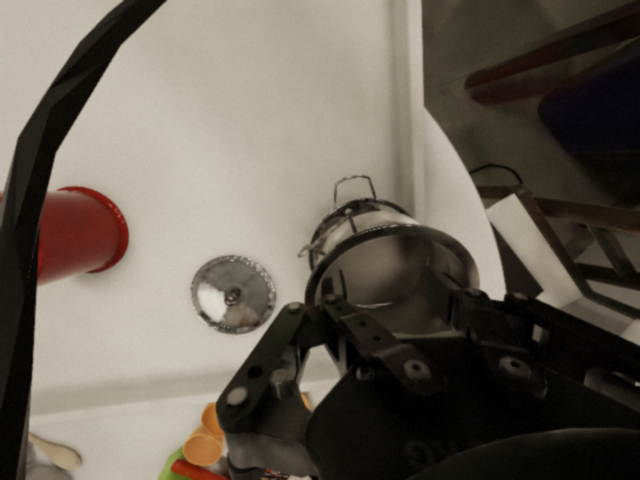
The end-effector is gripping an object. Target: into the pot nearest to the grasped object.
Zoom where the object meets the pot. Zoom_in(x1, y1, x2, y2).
zoom_in(230, 130, 460, 360)
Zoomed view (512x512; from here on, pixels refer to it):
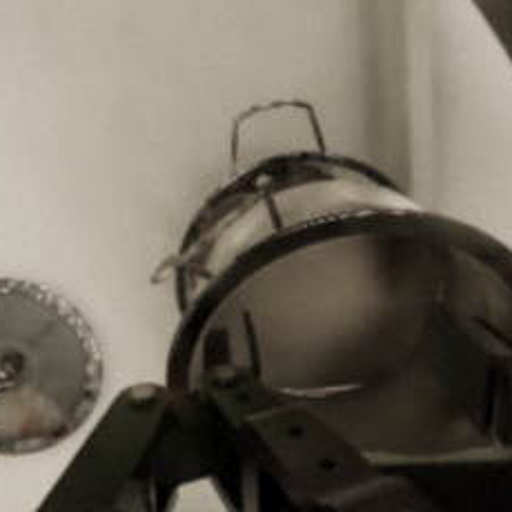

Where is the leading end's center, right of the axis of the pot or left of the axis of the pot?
right

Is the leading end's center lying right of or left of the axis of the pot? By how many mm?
right, 1.6 mm

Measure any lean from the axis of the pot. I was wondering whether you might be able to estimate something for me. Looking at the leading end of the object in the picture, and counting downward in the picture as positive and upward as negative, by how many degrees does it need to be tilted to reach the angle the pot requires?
+16°

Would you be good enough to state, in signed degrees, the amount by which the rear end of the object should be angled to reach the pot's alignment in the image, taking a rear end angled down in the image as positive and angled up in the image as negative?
-16°

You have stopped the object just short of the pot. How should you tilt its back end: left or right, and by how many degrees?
Right, 2°

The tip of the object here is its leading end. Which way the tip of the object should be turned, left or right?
It should be turned to the left.

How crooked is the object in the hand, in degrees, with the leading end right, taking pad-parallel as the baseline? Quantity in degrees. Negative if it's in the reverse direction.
0
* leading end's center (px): [322, 296]
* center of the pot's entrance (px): [306, 284]
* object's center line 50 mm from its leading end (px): [362, 402]
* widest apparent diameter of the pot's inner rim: 244 px
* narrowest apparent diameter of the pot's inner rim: 232 px
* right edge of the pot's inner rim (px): [427, 283]
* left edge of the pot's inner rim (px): [183, 285]
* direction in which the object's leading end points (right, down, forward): [0.00, -0.45, 0.89]
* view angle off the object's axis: 35°
